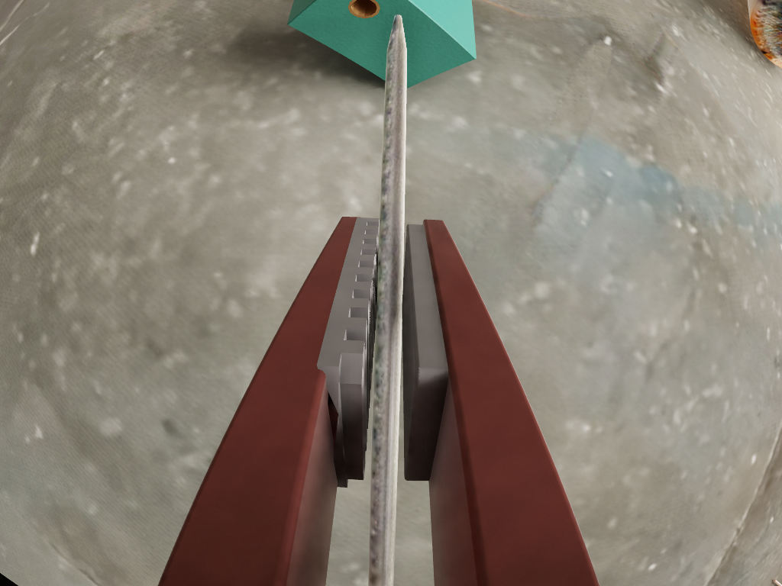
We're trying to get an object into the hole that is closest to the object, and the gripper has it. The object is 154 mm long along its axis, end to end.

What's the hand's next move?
Move the object 9.9 mm to the left and 2.9 mm away from the viewer. Then guide it straight in.

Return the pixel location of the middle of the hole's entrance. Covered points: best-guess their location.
(364, 7)

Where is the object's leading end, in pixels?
(398, 17)

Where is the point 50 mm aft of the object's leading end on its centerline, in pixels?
(393, 169)

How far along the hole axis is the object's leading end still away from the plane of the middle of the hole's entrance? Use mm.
6.0 mm

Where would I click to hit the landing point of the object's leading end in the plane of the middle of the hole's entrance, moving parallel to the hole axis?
(399, 3)

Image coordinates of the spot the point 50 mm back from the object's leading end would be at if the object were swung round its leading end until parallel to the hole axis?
(388, 172)
